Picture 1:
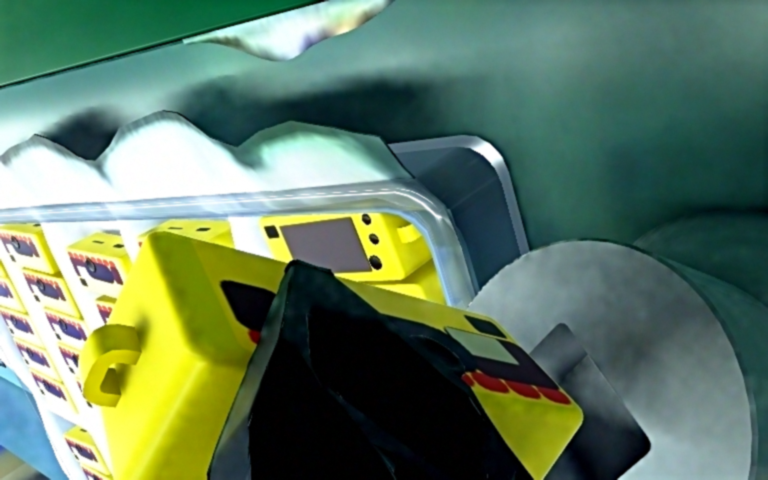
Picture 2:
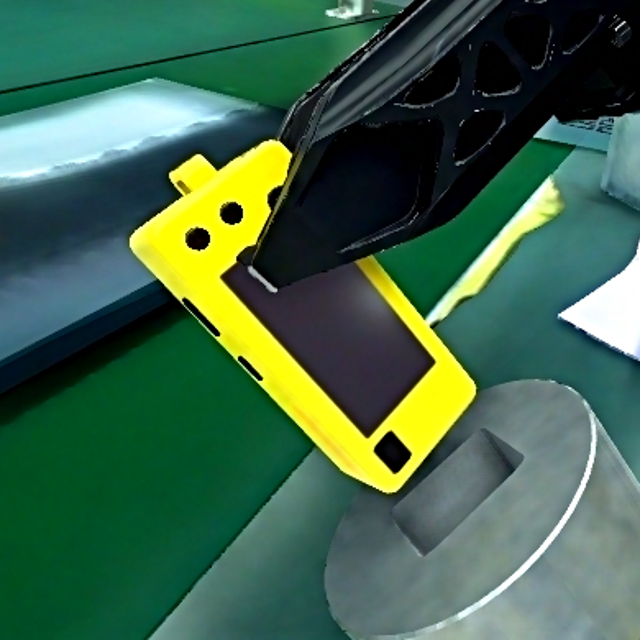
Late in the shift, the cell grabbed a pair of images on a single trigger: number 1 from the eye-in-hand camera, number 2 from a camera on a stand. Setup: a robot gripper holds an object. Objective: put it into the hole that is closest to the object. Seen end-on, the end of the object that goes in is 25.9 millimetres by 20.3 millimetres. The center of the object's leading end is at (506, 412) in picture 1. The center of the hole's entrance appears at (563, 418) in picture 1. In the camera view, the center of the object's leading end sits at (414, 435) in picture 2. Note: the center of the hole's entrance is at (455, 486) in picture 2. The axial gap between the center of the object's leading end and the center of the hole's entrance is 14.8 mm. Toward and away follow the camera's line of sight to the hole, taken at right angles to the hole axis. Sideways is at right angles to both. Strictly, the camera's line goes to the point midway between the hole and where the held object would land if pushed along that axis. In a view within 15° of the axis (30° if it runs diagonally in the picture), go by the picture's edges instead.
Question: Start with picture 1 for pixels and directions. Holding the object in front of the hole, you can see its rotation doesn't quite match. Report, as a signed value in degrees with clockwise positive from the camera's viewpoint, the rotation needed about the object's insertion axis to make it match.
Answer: +12 degrees
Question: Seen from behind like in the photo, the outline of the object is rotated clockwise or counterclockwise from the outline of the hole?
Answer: counterclockwise
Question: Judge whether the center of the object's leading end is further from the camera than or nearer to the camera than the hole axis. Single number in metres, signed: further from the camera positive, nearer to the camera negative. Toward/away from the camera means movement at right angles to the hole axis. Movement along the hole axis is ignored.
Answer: 0.000
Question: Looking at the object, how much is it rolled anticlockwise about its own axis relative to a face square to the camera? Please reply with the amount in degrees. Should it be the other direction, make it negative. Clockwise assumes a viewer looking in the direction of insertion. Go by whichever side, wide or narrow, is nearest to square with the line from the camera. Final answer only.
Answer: -34
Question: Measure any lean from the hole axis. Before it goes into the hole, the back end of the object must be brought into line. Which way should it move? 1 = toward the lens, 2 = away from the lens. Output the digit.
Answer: 1
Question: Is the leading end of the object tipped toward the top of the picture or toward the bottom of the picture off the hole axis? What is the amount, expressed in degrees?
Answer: 2° down
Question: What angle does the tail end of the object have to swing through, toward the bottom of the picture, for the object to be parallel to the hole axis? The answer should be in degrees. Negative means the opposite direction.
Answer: 2
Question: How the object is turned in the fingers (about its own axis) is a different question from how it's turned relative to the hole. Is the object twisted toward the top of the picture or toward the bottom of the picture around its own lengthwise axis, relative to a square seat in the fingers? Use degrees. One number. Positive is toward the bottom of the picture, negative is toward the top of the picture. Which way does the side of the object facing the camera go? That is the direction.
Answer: -14
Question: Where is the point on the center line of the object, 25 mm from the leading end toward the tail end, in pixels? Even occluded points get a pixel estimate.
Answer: (384, 393)
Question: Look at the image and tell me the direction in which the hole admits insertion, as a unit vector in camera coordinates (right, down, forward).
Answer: [0.75, 0.22, 0.63]
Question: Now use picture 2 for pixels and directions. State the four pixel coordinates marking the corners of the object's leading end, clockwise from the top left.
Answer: (430, 382), (483, 392), (394, 500), (347, 476)
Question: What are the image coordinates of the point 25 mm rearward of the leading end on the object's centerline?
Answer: (334, 343)
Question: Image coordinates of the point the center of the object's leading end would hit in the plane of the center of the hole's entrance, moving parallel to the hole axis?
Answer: (454, 487)
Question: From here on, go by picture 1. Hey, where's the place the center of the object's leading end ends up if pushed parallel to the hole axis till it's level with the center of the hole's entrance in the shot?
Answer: (562, 417)
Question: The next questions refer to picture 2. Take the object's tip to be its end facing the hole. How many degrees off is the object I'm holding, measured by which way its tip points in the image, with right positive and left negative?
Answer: 3°
